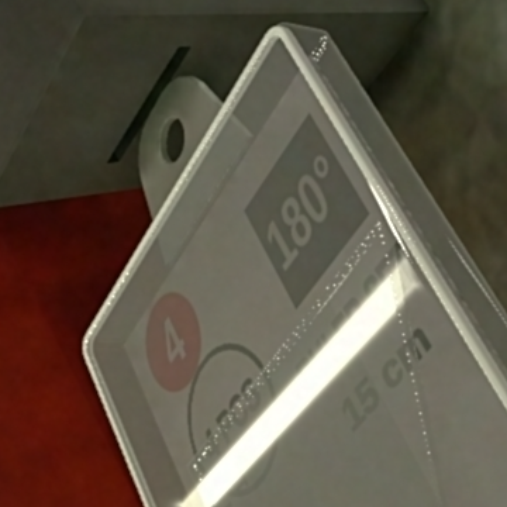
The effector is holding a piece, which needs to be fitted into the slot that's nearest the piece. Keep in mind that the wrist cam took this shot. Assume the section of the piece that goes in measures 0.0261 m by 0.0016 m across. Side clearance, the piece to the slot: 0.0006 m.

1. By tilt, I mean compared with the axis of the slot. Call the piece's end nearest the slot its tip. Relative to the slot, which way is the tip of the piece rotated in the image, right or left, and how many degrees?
Right, 4 degrees
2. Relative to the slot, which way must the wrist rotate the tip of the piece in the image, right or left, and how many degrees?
Left, 4 degrees
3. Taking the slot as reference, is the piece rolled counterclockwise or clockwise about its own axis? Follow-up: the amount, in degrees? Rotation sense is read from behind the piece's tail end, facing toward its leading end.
Clockwise, 2°
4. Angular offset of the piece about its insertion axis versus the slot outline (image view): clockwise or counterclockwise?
clockwise
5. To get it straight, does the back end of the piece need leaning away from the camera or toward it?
Away from the camera
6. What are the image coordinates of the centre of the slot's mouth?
[146, 107]
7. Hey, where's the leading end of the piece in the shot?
[158, 105]
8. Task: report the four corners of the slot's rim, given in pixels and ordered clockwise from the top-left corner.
[178, 46], [192, 46], [119, 162], [105, 163]
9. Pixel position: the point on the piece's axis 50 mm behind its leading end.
[278, 349]
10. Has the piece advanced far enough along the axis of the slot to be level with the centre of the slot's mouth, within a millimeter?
Yes
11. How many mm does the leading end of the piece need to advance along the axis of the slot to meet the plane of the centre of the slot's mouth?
1.0 mm
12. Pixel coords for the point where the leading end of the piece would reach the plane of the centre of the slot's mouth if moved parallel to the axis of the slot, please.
[155, 100]
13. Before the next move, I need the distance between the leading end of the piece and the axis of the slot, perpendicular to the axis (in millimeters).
1.8 mm
